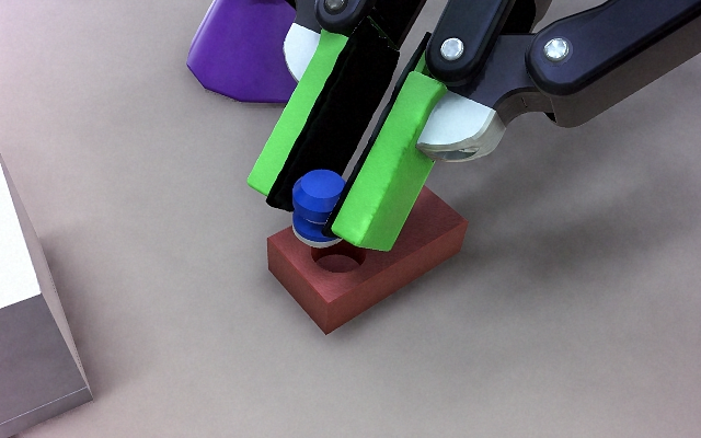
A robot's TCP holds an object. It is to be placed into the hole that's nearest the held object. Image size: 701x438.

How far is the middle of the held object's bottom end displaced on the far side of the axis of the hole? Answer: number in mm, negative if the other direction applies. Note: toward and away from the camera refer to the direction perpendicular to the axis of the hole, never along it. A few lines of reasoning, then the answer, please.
Lower end at [320, 233], hole at [338, 251]
Gap along the axis ≈ 10.7 mm
Pushed straight in, it lands at [318, 262]
Its miss has a component of 12.1 px nearer to the camera
Scale that way ≈ 3.01 px/mm
Offset = 12.1 / 3.01 = 4.0 mm
Answer: -4.0
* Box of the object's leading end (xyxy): [295, 215, 344, 251]
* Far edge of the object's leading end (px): [321, 215]
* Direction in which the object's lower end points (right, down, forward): [-0.07, 0.70, 0.71]
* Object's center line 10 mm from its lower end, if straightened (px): [321, 203]
